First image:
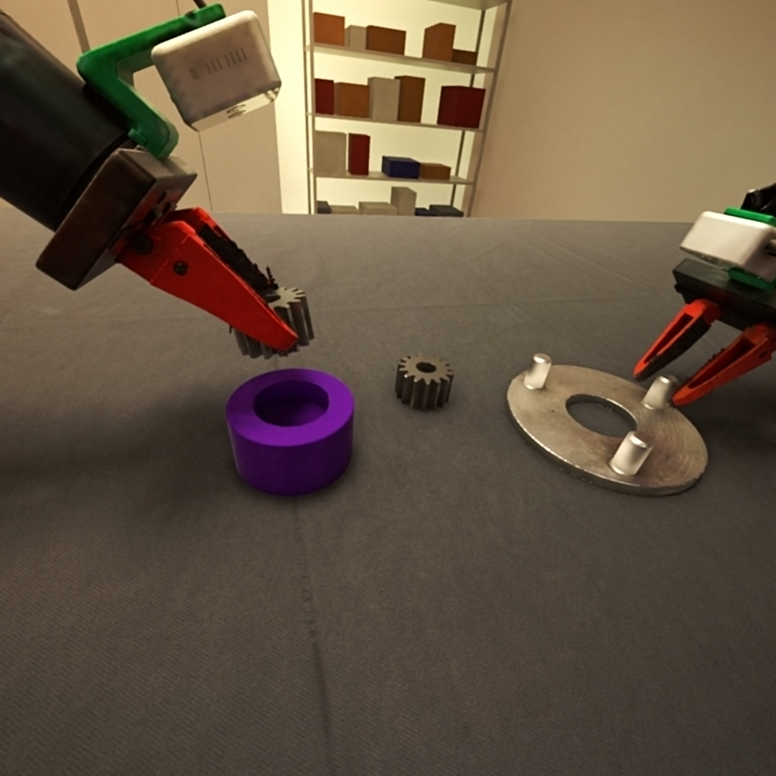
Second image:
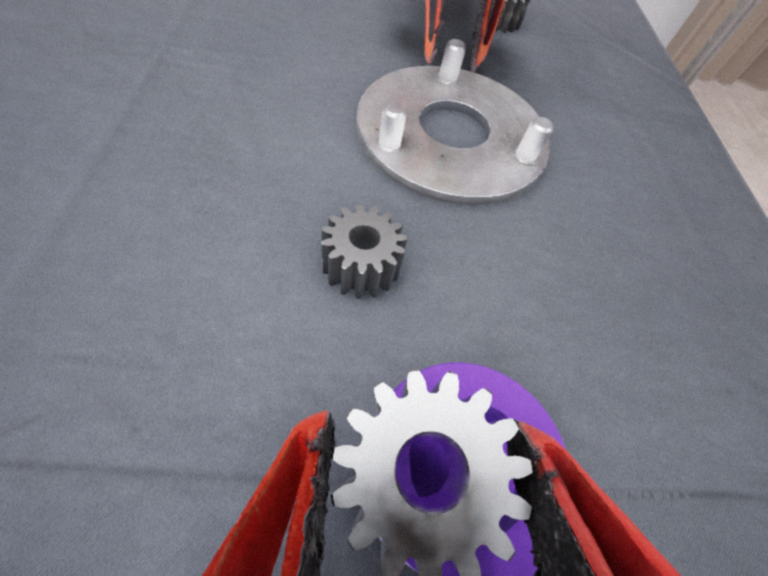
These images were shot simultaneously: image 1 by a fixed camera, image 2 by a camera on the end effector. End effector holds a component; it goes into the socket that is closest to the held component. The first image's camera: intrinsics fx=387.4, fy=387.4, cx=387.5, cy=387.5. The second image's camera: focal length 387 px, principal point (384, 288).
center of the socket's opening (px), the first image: (291, 401)
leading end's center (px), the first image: (277, 342)
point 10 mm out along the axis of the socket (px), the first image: (290, 387)
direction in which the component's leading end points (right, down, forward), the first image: [0.09, 0.85, 0.52]
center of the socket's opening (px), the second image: (472, 463)
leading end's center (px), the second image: (421, 465)
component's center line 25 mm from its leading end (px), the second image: (431, 471)
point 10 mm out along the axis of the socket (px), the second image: (482, 459)
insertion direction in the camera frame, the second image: [-0.12, 0.50, 0.86]
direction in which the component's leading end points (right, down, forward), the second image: [0.00, 0.38, 0.93]
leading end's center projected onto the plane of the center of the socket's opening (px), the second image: (404, 473)
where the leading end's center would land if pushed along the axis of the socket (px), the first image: (281, 379)

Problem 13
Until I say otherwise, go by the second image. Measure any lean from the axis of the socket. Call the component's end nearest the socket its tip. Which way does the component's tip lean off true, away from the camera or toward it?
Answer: Away

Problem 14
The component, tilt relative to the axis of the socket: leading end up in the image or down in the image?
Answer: up

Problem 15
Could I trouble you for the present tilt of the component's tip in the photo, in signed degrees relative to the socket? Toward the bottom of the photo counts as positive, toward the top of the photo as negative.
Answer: -5.3°

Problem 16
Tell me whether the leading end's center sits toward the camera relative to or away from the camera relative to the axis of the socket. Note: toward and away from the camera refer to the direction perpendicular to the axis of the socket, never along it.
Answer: toward

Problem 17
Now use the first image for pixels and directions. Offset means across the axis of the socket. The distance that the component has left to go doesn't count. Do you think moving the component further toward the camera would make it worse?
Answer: No

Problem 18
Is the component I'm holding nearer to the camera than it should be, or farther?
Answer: It's farther than it should be.

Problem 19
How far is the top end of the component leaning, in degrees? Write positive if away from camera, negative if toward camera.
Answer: +6.3°

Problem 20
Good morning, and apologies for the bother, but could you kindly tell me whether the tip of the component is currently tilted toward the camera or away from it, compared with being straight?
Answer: Toward

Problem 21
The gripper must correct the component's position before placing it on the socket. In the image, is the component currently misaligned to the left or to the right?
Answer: To the left
